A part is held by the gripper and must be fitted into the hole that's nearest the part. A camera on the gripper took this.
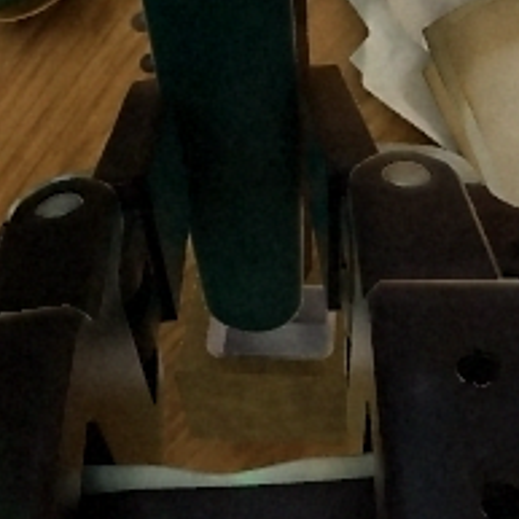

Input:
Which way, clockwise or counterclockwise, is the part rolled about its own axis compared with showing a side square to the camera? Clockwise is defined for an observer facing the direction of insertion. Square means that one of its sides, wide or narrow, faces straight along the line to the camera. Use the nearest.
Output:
Clockwise

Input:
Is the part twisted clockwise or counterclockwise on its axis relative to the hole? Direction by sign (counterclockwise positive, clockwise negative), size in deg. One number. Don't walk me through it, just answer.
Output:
+2

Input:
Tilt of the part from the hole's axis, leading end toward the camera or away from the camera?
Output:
Away

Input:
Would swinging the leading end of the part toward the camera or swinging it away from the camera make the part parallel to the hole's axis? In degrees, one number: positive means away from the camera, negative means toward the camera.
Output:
-4

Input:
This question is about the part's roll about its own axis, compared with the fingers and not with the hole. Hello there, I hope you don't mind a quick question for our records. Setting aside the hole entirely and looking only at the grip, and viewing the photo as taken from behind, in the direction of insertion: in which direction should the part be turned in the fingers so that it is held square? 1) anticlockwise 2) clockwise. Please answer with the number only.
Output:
1

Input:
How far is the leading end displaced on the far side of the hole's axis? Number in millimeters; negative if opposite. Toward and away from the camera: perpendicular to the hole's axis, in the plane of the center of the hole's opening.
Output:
0

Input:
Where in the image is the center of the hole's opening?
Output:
(272, 319)

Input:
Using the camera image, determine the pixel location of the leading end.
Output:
(257, 309)

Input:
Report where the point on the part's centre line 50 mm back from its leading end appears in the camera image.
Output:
(232, 111)

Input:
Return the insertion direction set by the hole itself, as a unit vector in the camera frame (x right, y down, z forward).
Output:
[0.11, 0.68, 0.72]

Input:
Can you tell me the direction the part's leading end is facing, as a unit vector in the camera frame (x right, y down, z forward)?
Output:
[0.11, 0.62, 0.77]

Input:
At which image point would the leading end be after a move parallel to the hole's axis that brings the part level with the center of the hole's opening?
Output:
(259, 322)

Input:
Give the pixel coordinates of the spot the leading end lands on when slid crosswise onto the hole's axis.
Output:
(271, 307)

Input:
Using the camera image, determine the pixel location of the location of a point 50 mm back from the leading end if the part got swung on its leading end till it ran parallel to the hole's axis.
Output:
(234, 100)
